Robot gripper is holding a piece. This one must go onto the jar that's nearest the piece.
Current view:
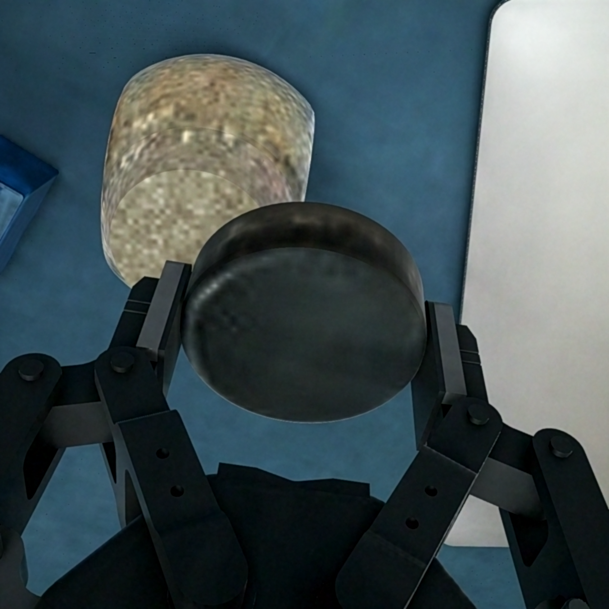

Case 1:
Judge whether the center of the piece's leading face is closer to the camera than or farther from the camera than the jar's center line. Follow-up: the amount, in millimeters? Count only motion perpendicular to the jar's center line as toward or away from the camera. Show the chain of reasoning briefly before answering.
Leading end at (306, 298), jar at (192, 247)
Gap along the axis ≈ 37.4 mm
Pushed straight on, it lands at (308, 239)
Its miss has a component of 29.1 px closer to the camera
Scale that way ≈ 2.71 px/mm
Offset = 29.1 / 2.71 = 10.7 mm
Answer: Closer, 10.7 mm
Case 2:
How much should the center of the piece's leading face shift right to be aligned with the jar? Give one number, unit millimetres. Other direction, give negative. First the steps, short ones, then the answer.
Leading end at (306, 298), jar at (192, 247)
Gap along the axis ≈ 37.4 mm
Pushed straight on, it lands at (308, 239)
Its miss has a component of 112.5 px right
Scale that way ≈ 3.06 px/mm
Offset = 112.5 / 3.06 = 36.8 mm
Answer: -36.8
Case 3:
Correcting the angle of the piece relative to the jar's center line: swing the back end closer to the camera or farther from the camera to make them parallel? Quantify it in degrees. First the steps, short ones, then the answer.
Leading end at (306, 298)
10 mm back along its center line: (303, 322)
If it were straight, that would be at (305, 317)
The difference has a component of 5.5 px farther from the camera
At about 3.11 px/mm, that's 5.5 / 3.11 = 1.8 mm
Its back end leans asin(1.8 / 10) = 10° that way, so its leading end points closer to the camera
Answer: Closer, 10 degrees
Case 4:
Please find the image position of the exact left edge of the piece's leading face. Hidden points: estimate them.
(191, 276)
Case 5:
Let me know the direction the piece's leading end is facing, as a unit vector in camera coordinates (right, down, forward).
[0.06, -0.66, 0.75]
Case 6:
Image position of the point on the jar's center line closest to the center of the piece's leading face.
(172, 306)
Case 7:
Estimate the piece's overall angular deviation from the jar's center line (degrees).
10 degrees
